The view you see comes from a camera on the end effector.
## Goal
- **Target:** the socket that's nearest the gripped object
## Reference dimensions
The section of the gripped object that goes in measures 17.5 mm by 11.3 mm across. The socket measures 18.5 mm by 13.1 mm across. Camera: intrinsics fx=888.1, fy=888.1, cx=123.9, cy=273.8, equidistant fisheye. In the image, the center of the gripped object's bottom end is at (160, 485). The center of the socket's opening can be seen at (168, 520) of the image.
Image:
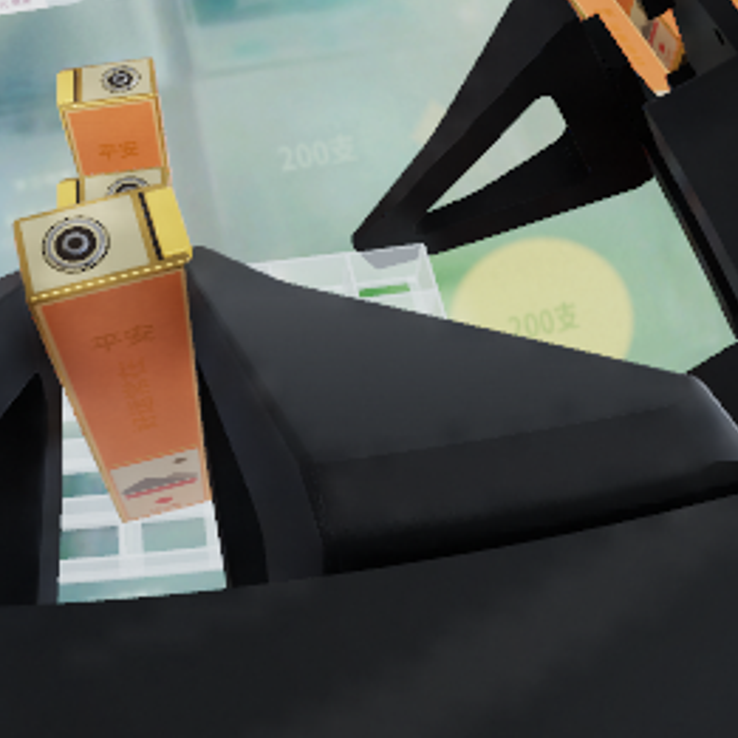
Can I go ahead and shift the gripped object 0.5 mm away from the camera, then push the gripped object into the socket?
Not yet. Tilt the gripped object's back end 5 degrees away from the camera, pivoting on its lower end. Twist it 9 degrees clockwise, as seen from its back end. Then make that move, and guide it straight in.
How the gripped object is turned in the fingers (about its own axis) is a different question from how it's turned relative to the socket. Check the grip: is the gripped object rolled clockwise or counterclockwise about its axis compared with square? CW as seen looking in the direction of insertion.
counterclockwise
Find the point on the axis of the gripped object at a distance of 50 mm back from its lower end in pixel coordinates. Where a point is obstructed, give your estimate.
(130, 368)
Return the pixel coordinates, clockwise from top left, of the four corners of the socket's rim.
(122, 496), (210, 486), (216, 545), (125, 554)
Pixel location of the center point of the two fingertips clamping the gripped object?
(119, 304)
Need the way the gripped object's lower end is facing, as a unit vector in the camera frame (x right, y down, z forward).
[0.12, 0.53, 0.84]
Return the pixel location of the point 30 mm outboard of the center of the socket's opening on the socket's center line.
(152, 461)
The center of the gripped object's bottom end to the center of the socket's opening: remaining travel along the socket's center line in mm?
20.0 mm
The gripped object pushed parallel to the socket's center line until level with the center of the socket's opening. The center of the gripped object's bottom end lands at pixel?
(170, 522)
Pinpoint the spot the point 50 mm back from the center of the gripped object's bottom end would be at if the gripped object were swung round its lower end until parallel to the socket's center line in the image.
(123, 343)
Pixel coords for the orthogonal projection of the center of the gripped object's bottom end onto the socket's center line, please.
(158, 483)
